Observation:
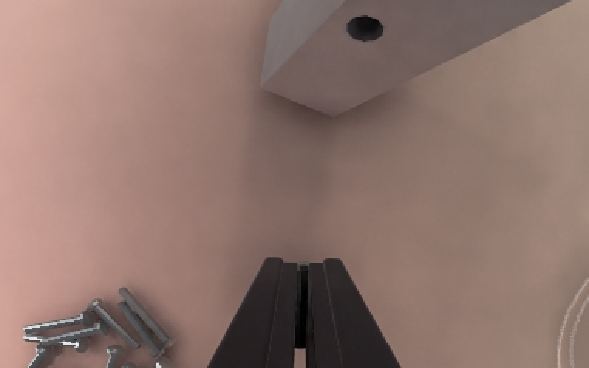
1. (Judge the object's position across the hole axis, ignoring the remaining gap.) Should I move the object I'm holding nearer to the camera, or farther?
I should move it nearer.

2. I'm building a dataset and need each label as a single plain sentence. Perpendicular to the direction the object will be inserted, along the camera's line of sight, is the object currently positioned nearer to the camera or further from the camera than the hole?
It is positioned further from the camera.

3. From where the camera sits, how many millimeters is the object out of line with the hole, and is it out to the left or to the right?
3.1 mm, to the left

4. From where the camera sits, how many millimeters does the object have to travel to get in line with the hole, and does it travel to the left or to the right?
3.1 mm, to the right

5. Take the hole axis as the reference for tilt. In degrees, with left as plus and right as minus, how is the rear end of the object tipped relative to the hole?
-10°

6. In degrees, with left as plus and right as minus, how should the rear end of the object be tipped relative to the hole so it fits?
+10°

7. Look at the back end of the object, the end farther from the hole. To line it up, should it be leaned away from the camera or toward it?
Away

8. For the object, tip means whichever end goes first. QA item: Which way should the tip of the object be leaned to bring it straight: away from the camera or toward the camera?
The tip should be leaned 10° toward the camera.

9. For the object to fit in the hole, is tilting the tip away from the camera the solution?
No
